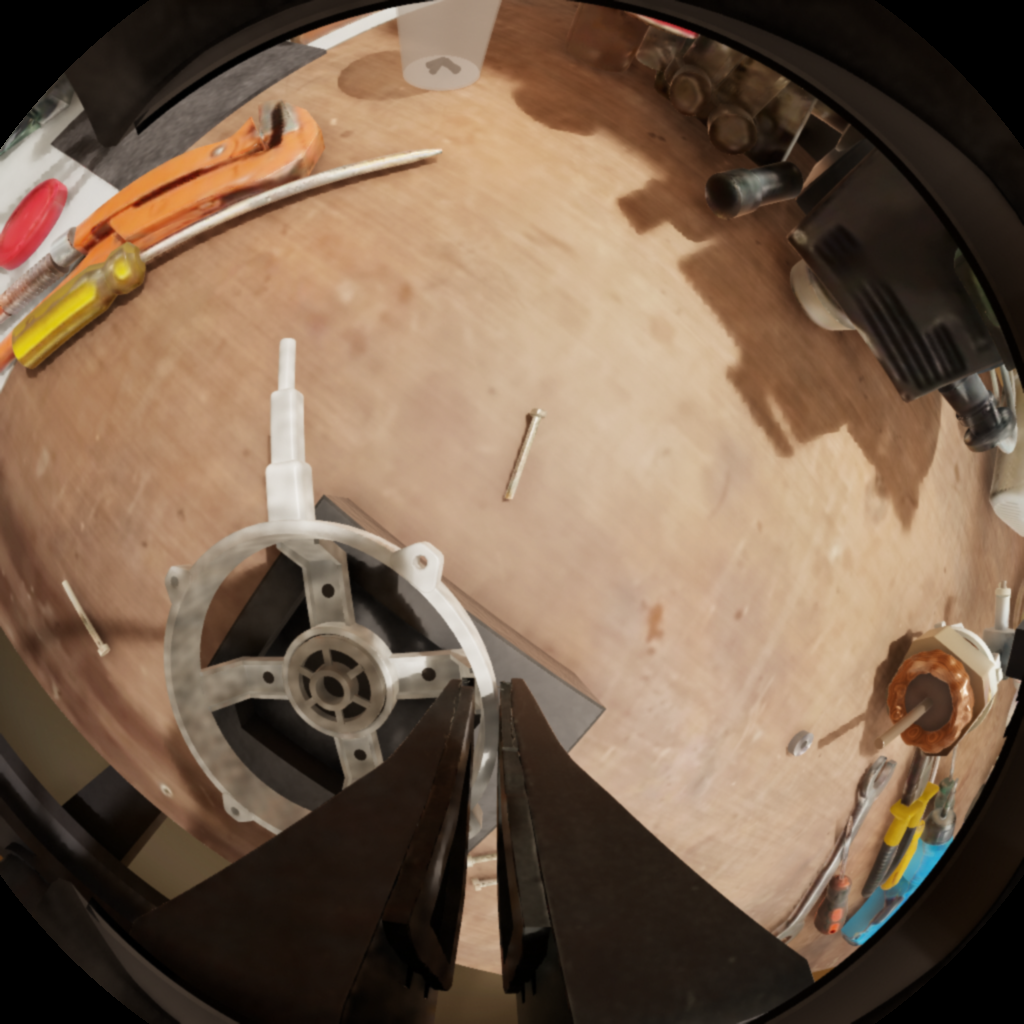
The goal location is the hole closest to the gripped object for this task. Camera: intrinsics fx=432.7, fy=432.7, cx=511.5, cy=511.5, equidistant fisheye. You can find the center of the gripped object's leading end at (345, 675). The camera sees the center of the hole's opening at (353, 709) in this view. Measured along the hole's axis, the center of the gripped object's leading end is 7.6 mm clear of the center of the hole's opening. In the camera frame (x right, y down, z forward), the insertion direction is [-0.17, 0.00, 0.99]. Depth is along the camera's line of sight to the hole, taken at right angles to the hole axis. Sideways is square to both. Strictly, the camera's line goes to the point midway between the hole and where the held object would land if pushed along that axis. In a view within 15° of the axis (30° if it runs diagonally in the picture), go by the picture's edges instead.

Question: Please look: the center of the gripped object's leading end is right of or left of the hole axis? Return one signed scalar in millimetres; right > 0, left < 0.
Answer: -6.5

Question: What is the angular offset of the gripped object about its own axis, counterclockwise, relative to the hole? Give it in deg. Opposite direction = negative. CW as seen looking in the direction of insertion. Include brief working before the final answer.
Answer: Across its leading end, its midline runs from (272, 608) to (426, 737)
Matched to the hole, that would run from (272, 608) to (426, 737)
So it's rolled about 0°
Final answer: 0

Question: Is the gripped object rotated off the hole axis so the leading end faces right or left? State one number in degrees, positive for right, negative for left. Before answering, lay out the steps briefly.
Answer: Leading end at (345, 675)
20 mm back along its center line: (319, 700)
If it were straight, that would be at (330, 703)
The difference has a component of 11.5 px left
At about 4.08 px/mm, that's 11.5 / 4.08 = 2.8 mm
Its back end leans asin(2.8 / 20) = 8° that way, so its leading end points right
Final answer: 8

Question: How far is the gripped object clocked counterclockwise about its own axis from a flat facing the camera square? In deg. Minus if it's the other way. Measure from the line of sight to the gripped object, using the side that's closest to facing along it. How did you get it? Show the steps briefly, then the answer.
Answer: Across its leading end, its midline runs from (272, 608) to (426, 737)
Square to the camera, that would run from (278, 599) to (418, 745)
So it's rolled about 7° counterclockwise
Final answer: 7

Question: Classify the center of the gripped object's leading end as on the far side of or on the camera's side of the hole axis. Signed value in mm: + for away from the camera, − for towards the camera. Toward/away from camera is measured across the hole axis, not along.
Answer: -13.3

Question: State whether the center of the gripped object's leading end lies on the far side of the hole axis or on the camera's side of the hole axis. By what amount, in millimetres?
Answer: 13.3 mm to the camera's side
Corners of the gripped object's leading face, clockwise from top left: (324, 531), (488, 666), (374, 793), (231, 673)
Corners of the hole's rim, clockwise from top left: (326, 558), (505, 693), (385, 824), (222, 711)
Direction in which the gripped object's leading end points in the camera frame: [-0.02, 0.03, 1.00]
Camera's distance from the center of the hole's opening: 14.3 cm
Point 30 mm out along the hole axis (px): (334, 758)
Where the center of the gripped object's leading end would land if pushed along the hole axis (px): (350, 666)
